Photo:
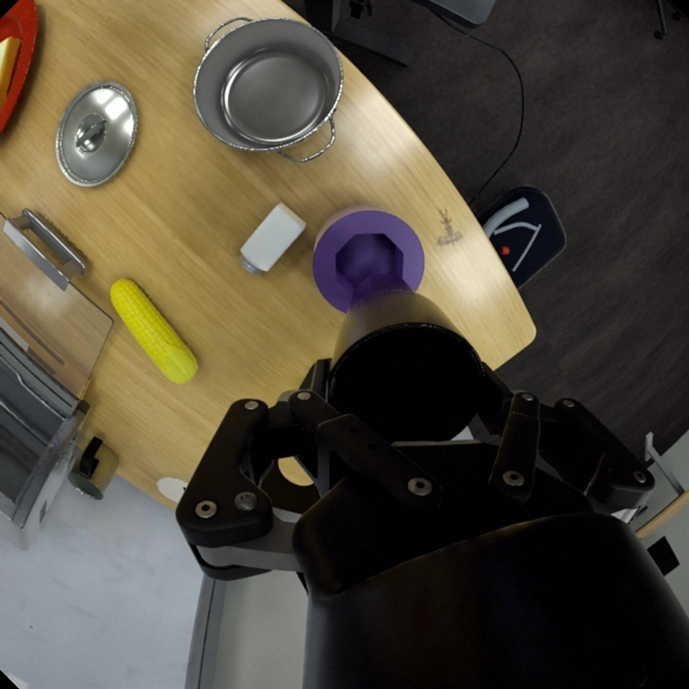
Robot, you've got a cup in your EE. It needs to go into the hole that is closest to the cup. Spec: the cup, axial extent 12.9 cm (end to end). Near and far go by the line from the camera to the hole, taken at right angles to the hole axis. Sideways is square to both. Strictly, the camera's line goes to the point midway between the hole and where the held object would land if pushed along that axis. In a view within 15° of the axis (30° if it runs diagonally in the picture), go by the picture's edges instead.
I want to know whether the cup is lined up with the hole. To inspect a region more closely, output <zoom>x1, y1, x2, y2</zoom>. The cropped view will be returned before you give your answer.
<zoom>220, 170, 560, 510</zoom>
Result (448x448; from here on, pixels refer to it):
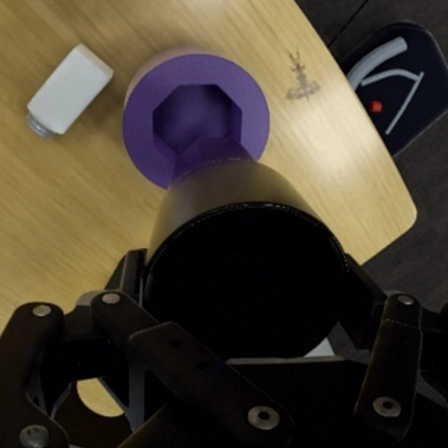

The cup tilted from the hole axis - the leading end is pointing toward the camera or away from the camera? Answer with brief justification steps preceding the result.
Leading end at (216, 176)
50 mm back along its center line: (224, 209)
If it were straight, that would be at (231, 215)
The difference has a component of 7.7 px toward the camera
At about 1.69 px/mm, that's 7.7 / 1.69 = 4.6 mm
Its tail end leans asin(4.6 / 50) = 5° that way, so its leading end points away from the camera
=> away

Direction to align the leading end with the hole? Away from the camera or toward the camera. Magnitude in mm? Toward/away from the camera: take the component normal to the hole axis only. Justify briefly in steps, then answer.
Leading end at (216, 176), hole at (197, 128)
Gap along the axis ≈ 36.8 mm
Pushed straight in, it lands at (207, 155)
Its miss has a component of 28.6 px away from the camera
Scale that way ≈ 1.37 px/mm
Offset = 28.6 / 1.37 = 20.9 mm
=> 20.9 mm toward

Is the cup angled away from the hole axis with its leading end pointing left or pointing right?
right

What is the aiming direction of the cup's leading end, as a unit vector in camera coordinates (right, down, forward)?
[0.02, -0.45, 0.89]
